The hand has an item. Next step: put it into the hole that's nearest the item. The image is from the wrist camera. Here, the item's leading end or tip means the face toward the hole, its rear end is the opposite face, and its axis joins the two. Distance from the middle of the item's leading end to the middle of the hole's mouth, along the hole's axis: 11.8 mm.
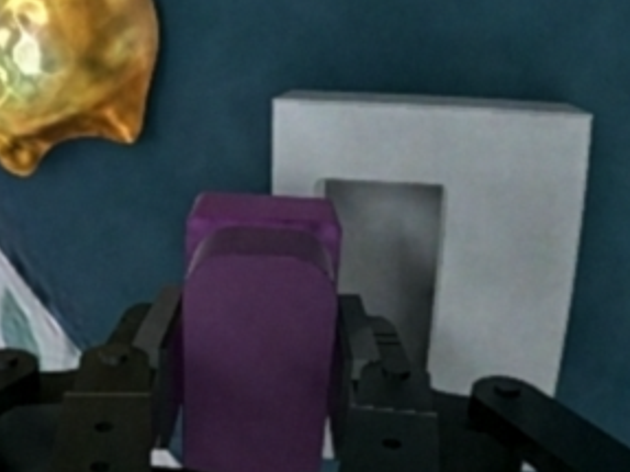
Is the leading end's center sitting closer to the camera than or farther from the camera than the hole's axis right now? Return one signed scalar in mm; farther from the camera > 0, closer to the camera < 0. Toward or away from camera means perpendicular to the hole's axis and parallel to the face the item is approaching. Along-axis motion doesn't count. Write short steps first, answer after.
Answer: Leading end at (260, 321), hole at (373, 306)
Gap along the axis ≈ 11.8 mm
Pushed straight in, it lands at (269, 303)
Its miss has a component of 31.7 px farther from the camera
Scale that way ≈ 3.64 px/mm
Offset = 31.7 / 3.64 = 8.7 mm
So: +8.7
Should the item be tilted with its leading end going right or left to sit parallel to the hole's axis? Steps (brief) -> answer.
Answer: Leading end at (260, 321)
30 mm back along its center line: (256, 383)
If it were straight, that would be at (227, 380)
The difference has a component of 27.6 px right
At about 4.99 px/mm, that's 27.6 / 4.99 = 5.5 mm
Its rear end leans asin(5.5 / 30) = 11° that way, so its leading end points left
So: right
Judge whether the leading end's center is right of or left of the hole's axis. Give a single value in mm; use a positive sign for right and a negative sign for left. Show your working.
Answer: Leading end at (260, 321), hole at (373, 306)
Gap along the axis ≈ 11.8 mm
Pushed straight in, it lands at (269, 303)
Its miss has a component of 99.1 px left
Scale that way ≈ 3.96 px/mm
Offset = 99.1 / 3.96 = 25.0 mm
So: -25.0
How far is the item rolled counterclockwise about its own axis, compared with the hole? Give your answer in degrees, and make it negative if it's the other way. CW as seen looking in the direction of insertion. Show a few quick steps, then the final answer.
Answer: Across its leading end, its midline runs from (194, 318) to (325, 324)
Matched to the hole, that would run from (195, 320) to (325, 322)
So it's rolled about 2° clockwise
So: -2
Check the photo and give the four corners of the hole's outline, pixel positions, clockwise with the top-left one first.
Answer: (313, 177), (448, 184), (425, 419), (306, 409)
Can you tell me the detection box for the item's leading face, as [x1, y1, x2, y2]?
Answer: [194, 191, 335, 433]
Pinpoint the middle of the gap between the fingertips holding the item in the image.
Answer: (259, 339)
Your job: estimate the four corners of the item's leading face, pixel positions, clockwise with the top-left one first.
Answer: (197, 191), (335, 198), (315, 433), (194, 427)
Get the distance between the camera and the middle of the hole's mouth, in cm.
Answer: 17.4 cm
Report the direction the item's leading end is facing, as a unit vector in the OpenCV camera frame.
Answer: [0.02, -0.23, 0.97]
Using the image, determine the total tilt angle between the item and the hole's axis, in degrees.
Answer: 11
